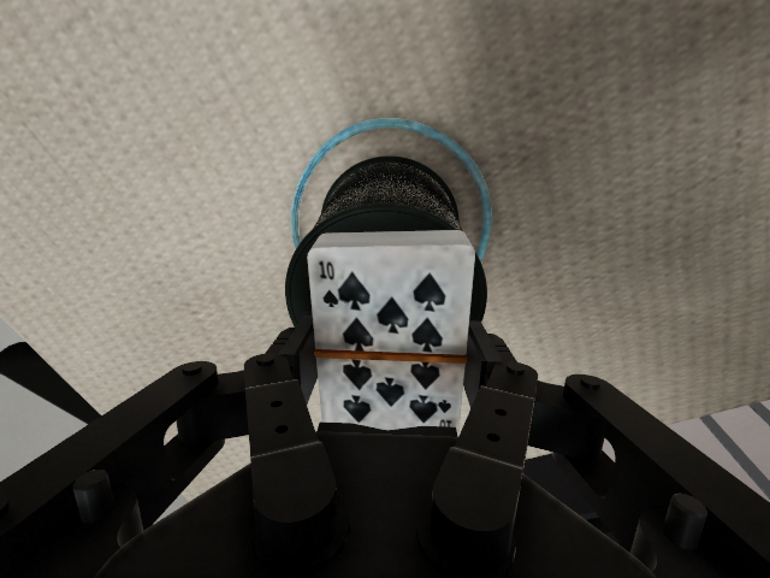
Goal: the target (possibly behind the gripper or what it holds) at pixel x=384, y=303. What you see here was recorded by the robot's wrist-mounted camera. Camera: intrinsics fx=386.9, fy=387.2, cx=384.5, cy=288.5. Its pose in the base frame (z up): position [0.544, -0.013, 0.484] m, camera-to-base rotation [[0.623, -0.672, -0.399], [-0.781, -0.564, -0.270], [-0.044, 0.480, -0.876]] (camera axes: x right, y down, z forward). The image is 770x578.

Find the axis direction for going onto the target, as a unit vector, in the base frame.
[0.00, 0.00, -1.00]
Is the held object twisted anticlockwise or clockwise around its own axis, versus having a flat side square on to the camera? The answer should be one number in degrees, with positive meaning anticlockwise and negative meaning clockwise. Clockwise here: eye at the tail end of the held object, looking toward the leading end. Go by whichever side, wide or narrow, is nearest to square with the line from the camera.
3.4
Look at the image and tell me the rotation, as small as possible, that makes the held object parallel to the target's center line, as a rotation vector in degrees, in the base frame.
[3, -4, 0]
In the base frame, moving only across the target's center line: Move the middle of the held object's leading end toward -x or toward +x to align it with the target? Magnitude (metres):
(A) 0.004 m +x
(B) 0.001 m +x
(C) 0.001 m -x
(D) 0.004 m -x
A
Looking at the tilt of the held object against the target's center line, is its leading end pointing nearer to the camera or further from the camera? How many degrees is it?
Further, 4.9°
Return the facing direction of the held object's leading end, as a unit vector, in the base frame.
[-0.07, -0.05, -1.00]
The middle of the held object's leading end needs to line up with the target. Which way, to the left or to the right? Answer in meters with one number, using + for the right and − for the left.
-0.004
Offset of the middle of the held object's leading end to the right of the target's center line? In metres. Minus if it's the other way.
0.004
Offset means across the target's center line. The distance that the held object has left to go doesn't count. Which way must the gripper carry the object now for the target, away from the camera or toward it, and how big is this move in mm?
Toward the camera, 7 mm.
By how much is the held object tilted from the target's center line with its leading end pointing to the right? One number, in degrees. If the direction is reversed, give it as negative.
-0.2
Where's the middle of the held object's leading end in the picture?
x=391, y=331
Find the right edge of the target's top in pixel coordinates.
x=486, y=310
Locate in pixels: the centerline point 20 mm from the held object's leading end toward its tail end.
x=390, y=359
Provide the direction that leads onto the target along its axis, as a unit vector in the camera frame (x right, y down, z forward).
[0.04, -0.48, 0.88]
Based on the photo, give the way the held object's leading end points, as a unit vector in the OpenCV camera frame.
[0.04, -0.40, 0.91]
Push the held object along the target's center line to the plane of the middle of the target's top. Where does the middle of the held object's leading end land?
x=392, y=319
